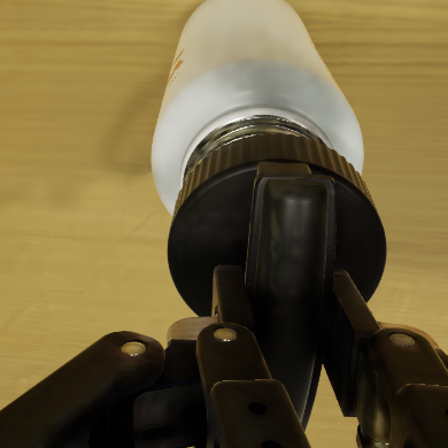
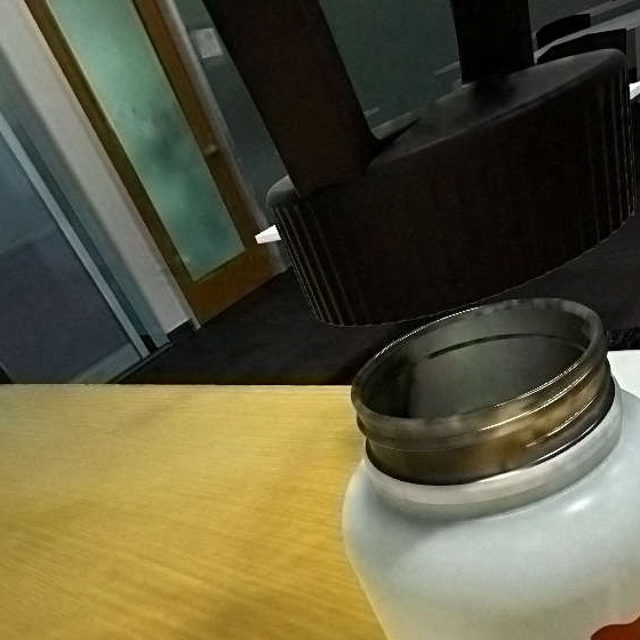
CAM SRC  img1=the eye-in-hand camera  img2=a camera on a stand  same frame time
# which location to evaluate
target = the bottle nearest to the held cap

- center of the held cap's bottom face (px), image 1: (271, 224)
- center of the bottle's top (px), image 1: (261, 205)
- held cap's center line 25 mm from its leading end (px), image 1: (275, 264)
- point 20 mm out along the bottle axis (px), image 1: (264, 231)
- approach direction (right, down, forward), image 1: [0.09, -0.45, 0.89]
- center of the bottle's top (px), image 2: (469, 352)
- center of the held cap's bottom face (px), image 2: (462, 252)
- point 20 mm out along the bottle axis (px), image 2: (447, 262)
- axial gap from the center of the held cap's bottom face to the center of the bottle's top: 20.5 mm
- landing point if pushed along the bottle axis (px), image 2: (483, 345)
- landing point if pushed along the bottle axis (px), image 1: (267, 197)
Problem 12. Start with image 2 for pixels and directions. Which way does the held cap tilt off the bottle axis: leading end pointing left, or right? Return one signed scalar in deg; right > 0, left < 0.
1.1
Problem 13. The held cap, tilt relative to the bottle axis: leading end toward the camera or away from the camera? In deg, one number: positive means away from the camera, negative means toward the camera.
-0.5
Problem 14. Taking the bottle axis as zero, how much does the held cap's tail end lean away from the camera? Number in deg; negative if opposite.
0.5
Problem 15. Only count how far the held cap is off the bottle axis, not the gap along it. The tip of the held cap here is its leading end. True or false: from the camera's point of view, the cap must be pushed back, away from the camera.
False
